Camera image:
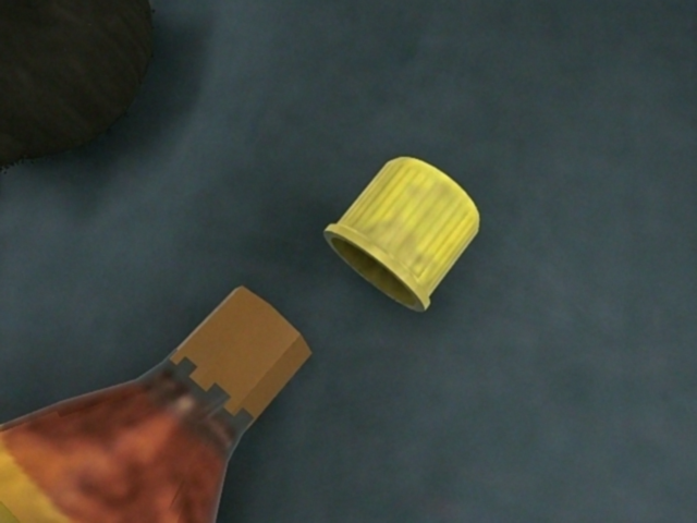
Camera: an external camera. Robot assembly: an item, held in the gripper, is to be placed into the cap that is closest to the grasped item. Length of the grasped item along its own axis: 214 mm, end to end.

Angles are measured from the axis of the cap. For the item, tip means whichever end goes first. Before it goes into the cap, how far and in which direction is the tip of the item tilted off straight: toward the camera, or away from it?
12° away from the camera

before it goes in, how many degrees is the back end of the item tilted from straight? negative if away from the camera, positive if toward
+12°

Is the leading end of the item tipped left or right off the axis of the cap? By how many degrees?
Right, 3 deg

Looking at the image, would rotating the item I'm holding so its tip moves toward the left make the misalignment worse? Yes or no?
No

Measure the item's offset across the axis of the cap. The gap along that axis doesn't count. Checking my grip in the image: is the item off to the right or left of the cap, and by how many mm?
Left, 12.4 mm

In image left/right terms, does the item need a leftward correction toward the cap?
No

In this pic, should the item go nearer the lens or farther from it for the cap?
Nearer

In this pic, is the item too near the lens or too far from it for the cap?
Too far

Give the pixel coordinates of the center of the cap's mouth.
[372, 272]

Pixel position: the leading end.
[272, 320]

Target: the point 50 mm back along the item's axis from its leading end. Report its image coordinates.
[120, 487]

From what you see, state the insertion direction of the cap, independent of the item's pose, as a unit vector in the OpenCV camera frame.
[0.62, -0.77, 0.17]

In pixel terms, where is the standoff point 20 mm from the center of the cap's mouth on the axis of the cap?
[324, 333]

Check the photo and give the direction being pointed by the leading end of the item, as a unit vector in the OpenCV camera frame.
[0.62, -0.70, 0.36]

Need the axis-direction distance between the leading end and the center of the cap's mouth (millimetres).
25.7 mm

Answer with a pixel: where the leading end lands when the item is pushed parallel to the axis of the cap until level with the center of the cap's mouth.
[334, 244]
